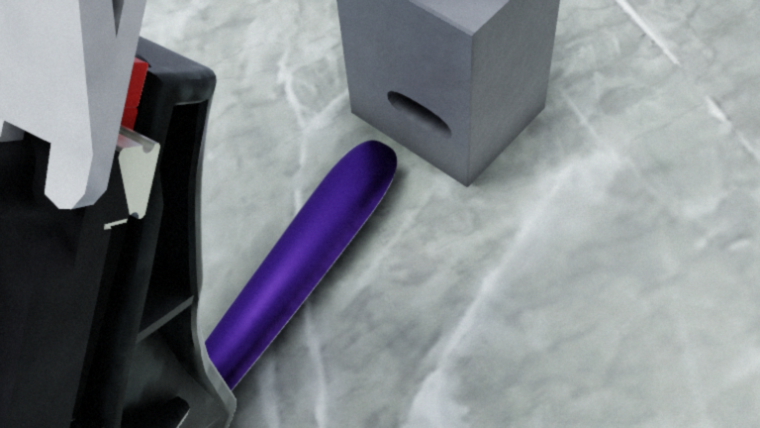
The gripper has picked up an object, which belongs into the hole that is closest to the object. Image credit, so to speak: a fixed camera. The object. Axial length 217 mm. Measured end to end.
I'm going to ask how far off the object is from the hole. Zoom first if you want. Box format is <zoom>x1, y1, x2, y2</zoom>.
<zoom>190, 0, 540, 350</zoom>
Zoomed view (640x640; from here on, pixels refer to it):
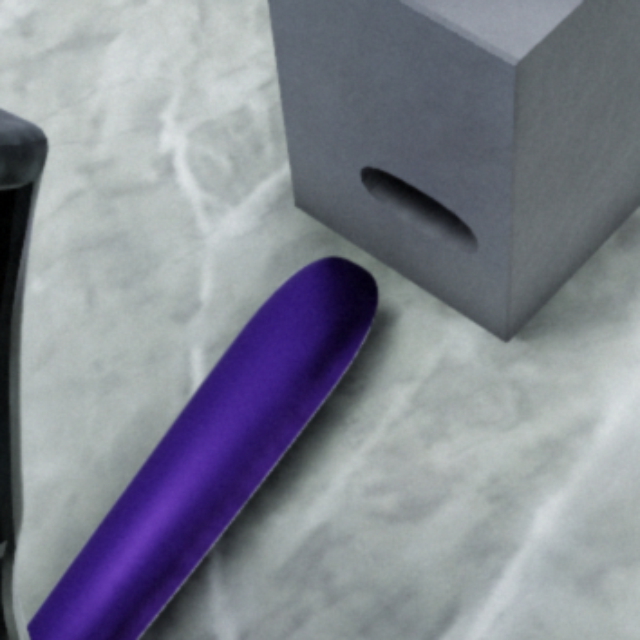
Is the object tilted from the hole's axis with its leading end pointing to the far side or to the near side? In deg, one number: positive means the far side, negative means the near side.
4
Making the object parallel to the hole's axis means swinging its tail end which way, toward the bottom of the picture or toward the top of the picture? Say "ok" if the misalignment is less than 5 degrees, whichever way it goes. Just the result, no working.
up
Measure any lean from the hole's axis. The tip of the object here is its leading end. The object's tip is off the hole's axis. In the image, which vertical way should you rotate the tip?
Down
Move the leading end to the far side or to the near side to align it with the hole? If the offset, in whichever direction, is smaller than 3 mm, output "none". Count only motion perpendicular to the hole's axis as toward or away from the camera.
near side
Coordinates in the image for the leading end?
(354, 266)
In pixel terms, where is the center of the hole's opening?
(418, 209)
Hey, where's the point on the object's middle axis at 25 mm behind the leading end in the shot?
(264, 385)
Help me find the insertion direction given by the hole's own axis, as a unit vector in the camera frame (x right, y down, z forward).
[0.66, -0.65, 0.38]
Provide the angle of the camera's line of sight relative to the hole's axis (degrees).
61
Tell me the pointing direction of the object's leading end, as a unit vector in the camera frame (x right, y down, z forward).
[0.53, -0.73, 0.43]
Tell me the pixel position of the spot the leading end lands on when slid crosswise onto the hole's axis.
(386, 240)
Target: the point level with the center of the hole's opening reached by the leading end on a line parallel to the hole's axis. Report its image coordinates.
(385, 236)
